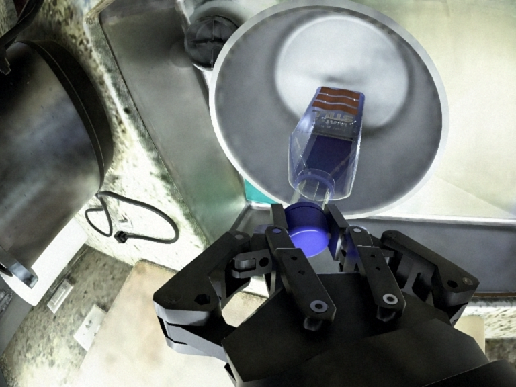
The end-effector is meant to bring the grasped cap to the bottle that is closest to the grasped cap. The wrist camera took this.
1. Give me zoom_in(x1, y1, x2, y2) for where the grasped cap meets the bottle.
zoom_in(260, 170, 360, 270)
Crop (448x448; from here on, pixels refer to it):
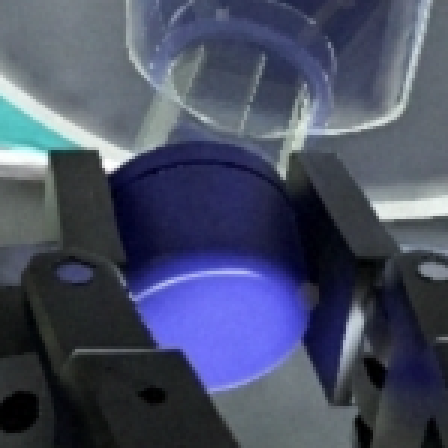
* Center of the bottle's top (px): (208, 180)
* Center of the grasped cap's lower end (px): (187, 220)
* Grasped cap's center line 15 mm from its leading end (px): (199, 294)
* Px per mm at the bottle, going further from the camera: 4.3
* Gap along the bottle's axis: 11 mm
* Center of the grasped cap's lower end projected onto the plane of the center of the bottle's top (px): (205, 171)
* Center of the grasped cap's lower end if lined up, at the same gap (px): (191, 230)
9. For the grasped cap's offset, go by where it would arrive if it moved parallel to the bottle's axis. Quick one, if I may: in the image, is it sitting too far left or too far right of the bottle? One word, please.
left
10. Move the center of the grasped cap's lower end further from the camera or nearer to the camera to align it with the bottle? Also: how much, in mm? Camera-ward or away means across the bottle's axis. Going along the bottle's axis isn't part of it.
2 mm further
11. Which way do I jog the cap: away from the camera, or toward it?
away
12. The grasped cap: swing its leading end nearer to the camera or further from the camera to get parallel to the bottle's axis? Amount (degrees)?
9° nearer
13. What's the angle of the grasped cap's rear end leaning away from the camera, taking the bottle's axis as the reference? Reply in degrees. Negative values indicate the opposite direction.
-9
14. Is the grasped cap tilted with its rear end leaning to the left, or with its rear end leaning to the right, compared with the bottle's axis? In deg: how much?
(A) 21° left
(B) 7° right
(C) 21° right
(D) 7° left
C
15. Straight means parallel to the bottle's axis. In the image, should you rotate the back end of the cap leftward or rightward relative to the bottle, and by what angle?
Leftward, 21°
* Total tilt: 22°
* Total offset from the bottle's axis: 2 mm
